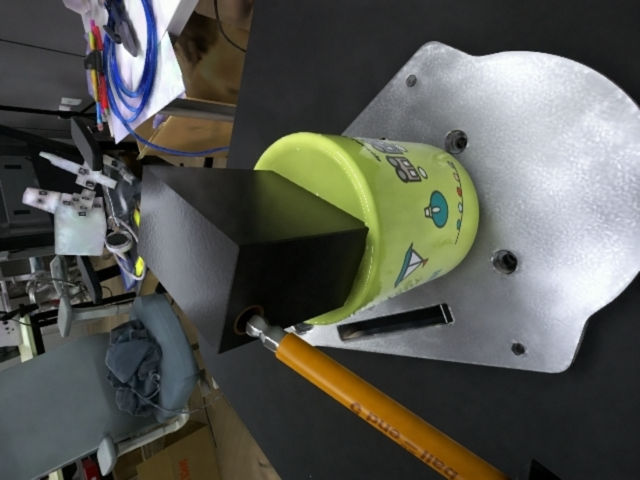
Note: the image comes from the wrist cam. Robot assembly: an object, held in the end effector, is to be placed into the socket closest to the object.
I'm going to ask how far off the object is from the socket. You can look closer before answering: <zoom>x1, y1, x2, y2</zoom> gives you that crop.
<zoom>200, 290, 320, 410</zoom>
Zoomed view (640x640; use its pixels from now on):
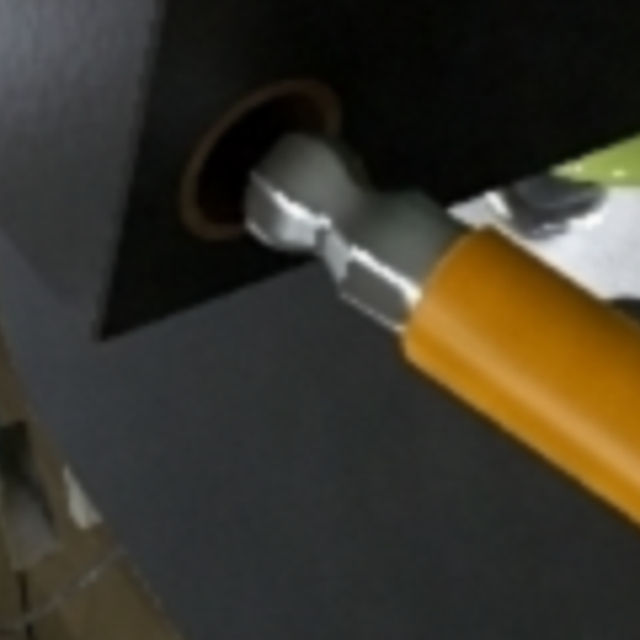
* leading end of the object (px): (272, 168)
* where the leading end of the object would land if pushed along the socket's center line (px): (250, 146)
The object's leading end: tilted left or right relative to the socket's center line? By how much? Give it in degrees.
left, 11°
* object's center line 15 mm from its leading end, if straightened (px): (446, 350)
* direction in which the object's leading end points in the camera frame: [-0.83, -0.46, 0.31]
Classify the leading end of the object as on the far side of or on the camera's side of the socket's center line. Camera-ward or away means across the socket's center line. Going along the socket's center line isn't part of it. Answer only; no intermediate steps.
camera's side
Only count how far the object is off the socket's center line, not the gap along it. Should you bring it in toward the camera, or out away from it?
Out away from it
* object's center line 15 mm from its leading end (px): (501, 325)
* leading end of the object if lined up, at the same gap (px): (284, 181)
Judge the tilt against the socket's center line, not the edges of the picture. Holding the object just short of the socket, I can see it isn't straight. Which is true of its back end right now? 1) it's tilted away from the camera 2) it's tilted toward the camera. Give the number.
1
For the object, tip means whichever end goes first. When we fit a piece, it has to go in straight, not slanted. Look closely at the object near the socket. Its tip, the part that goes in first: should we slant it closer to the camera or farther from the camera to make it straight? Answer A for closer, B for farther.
B
